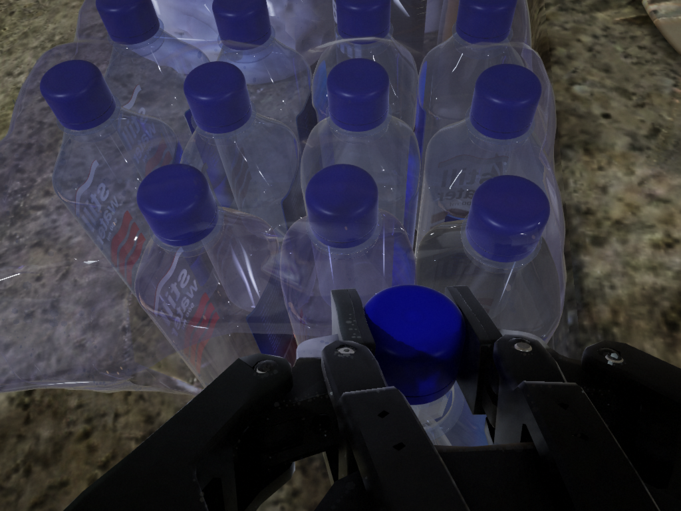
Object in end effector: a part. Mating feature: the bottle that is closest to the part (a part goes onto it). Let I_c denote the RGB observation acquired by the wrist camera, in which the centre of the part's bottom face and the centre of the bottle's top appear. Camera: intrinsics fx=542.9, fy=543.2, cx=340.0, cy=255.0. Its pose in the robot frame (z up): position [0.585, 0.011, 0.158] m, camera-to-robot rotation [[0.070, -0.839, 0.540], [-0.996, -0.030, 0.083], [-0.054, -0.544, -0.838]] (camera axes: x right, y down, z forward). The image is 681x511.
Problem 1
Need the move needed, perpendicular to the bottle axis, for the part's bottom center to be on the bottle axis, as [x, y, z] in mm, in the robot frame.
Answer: [-0.1, -3.3, 0.0]
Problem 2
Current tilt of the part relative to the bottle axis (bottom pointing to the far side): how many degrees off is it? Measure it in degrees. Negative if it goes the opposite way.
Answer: -16
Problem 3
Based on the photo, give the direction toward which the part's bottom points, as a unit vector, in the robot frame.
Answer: [-0.28, 0.02, -0.96]
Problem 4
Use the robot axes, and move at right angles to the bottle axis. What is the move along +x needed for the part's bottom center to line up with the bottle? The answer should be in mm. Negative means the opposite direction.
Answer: -0.1
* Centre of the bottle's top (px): (417, 371)
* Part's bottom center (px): (407, 363)
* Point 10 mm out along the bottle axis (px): (420, 358)
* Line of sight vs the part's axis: 38 degrees
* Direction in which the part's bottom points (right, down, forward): [0.01, 0.76, 0.65]
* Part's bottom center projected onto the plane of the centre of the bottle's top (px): (406, 370)
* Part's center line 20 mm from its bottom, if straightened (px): (411, 334)
